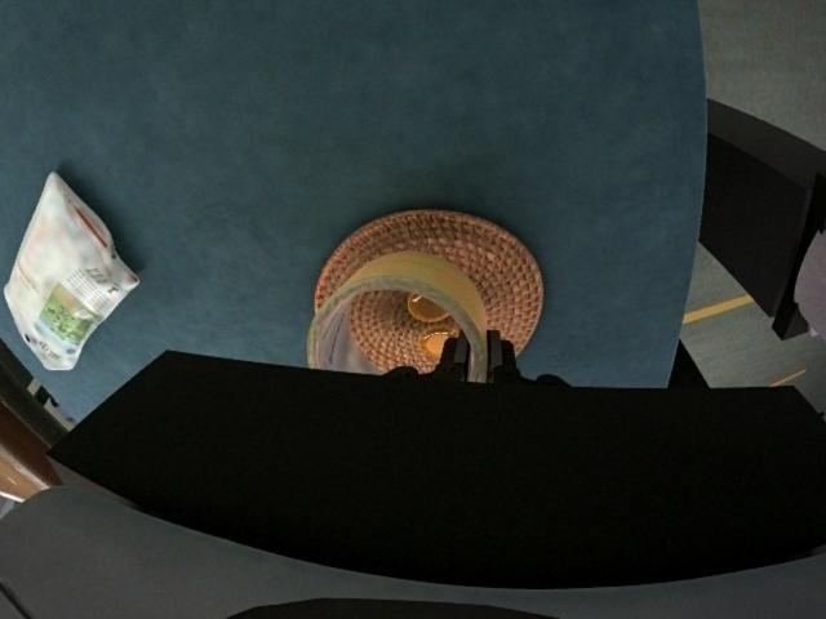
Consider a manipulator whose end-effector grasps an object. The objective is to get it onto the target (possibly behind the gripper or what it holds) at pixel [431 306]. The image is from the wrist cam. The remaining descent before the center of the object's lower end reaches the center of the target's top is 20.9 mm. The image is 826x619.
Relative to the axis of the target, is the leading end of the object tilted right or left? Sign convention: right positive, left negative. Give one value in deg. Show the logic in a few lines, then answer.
Leading end at [411, 324]
50 mm back along its center line: [394, 363]
If it were straight, that would be at [411, 388]
The difference has a component of 15.4 px left
At about 2.02 px/mm, that's 15.4 / 2.02 = 7.6 mm
Its tail end leans asin(7.6 / 50) = 9° that way, so its leading end points right
=> 9
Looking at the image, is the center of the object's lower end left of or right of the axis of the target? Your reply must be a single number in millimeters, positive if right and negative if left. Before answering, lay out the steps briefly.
Leading end at [411, 324], target at [431, 306]
Gap along the axis ≈ 20.9 mm
Pushed straight on, it lands at [411, 303]
Its miss has a component of 19.7 px left
Scale that way ≈ 1.56 px/mm
Offset = 19.7 / 1.56 = 12.6 mm
=> -12.6
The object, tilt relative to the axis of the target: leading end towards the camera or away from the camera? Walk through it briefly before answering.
Leading end at [411, 324]
50 mm back along its center line: [394, 363]
If it were straight, that would be at [411, 388]
The difference has a component of 20.7 px towards the camera
At about 1.35 px/mm, that's 20.7 / 1.35 = 15.3 mm
Its tail end leans asin(15.3 / 50) = 18° that way, so its leading end points away from the camera
=> away
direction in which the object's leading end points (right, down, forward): [0.16, -0.35, 0.92]
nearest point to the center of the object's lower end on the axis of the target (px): [432, 328]
